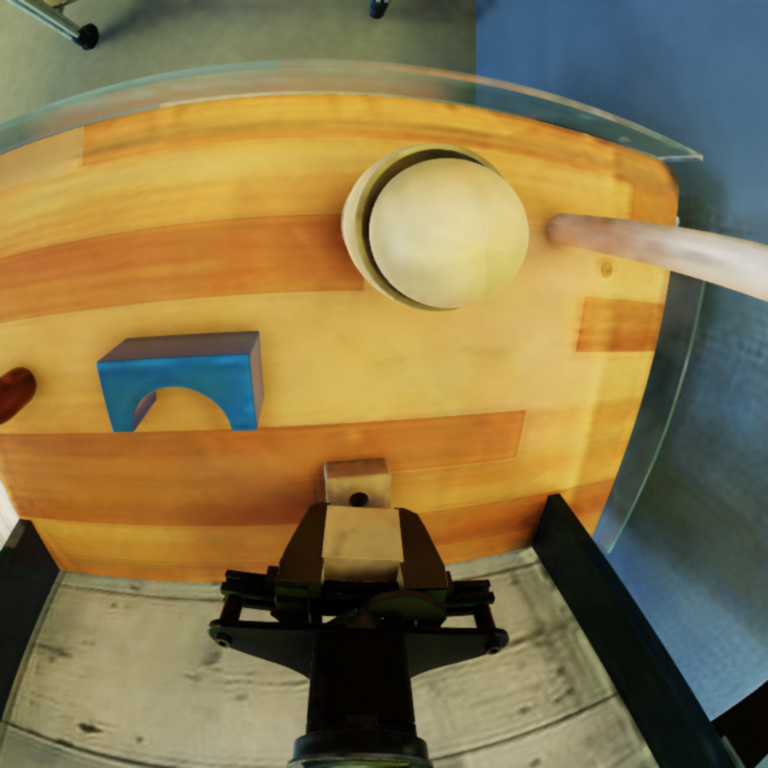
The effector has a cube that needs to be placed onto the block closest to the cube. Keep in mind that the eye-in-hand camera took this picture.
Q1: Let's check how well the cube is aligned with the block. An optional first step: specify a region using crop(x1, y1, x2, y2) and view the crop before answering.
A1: crop(240, 450, 410, 620)
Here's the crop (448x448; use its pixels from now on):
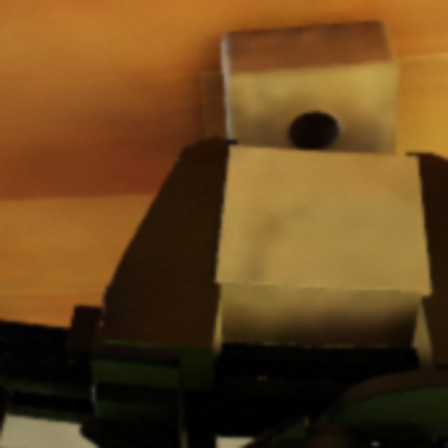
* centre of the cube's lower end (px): [318, 213]
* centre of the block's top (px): [314, 135]
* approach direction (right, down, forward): [-0.18, -0.40, 0.90]
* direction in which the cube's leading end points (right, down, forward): [-0.04, -0.41, 0.91]
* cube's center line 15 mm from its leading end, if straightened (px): [331, 280]
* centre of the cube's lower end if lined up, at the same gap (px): [328, 201]
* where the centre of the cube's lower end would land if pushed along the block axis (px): [305, 147]
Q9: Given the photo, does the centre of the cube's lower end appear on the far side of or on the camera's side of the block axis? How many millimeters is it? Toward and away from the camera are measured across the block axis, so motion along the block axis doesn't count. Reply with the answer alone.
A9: 2.4 mm to the far side
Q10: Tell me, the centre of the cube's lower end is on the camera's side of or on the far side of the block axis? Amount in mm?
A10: 2.4 mm to the far side
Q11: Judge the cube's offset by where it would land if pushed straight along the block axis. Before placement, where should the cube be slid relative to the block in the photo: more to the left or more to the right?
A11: It should be slid more to the right.
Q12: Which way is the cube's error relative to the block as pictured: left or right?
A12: Left
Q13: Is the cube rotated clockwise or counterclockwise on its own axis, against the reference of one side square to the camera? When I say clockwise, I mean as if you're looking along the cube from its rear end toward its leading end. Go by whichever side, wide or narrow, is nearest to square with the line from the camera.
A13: clockwise
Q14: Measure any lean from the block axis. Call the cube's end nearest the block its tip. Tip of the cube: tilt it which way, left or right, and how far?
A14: 8° to the left
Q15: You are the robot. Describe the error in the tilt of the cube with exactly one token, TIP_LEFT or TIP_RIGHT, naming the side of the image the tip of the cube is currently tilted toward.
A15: TIP_RIGHT
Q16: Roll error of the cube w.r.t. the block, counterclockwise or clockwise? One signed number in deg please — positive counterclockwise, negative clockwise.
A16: -4
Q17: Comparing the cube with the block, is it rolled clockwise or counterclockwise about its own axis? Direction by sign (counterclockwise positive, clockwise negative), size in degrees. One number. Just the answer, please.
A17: -4
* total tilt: 8°
